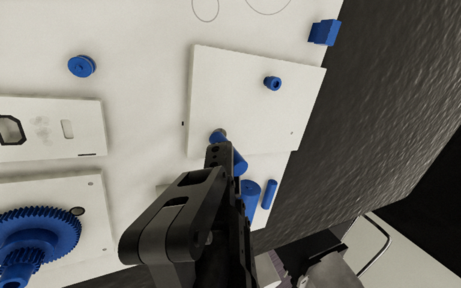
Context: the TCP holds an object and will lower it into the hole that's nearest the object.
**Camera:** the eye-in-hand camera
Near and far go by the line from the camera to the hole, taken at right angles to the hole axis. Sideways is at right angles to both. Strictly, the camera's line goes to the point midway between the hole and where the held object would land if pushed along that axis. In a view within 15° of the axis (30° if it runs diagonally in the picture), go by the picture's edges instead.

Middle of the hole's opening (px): (218, 136)
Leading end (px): (216, 138)
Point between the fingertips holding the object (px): (223, 159)
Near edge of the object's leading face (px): (212, 133)
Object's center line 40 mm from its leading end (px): (234, 162)
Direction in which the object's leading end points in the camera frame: [-0.45, -0.54, 0.72]
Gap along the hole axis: 4 mm
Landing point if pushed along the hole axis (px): (214, 136)
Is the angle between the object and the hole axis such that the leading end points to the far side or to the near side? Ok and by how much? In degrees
Near side, 7 degrees
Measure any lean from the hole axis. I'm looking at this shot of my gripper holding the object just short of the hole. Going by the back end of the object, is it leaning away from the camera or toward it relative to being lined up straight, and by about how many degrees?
Away from the camera, 7°
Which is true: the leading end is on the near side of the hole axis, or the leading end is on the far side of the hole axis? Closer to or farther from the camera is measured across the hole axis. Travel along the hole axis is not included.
Near side
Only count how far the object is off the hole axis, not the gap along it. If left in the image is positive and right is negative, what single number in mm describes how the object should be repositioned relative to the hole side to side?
-3 mm
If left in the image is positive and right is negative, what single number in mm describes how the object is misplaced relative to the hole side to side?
+3 mm
